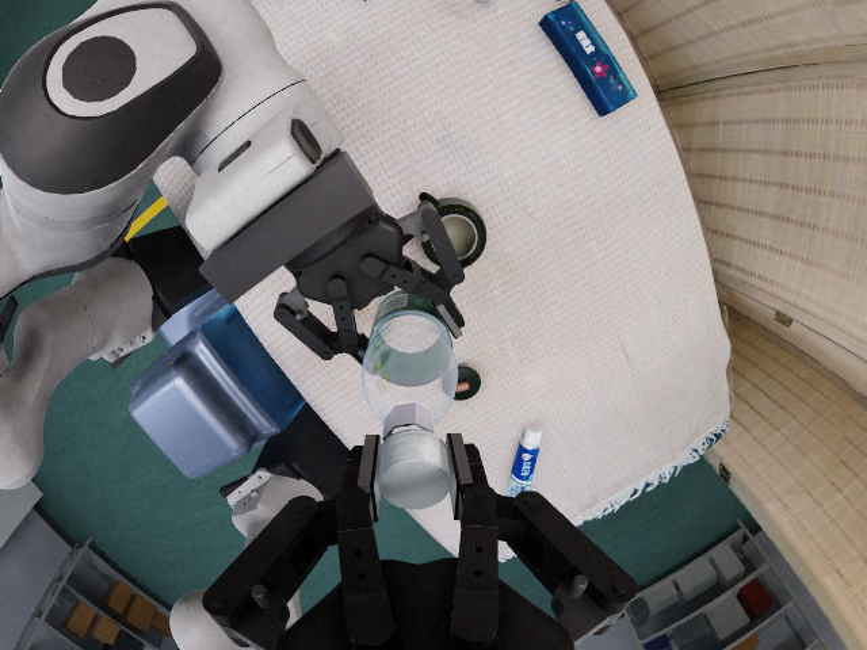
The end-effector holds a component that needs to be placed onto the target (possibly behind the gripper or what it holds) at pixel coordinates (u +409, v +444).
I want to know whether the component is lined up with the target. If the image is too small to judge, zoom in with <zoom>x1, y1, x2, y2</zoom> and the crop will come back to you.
<zoom>350, 390, 490, 530</zoom>
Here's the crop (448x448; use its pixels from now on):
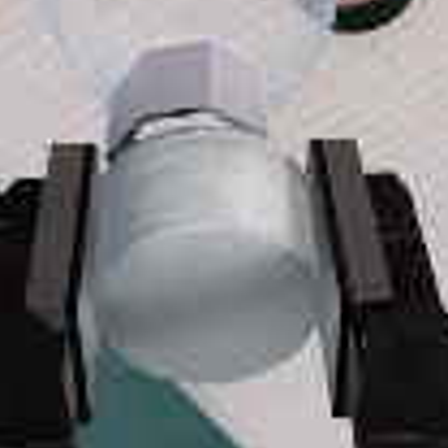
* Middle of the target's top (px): (191, 174)
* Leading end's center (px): (204, 212)
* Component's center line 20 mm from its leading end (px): (207, 305)
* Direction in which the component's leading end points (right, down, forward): [-0.06, -0.37, 0.93]
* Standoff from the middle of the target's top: 7 mm
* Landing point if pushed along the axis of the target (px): (203, 185)
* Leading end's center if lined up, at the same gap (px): (191, 201)
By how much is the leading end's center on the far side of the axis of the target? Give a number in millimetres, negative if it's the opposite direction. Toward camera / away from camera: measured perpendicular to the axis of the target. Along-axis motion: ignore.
2
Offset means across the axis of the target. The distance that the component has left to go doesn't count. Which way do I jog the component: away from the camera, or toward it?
toward
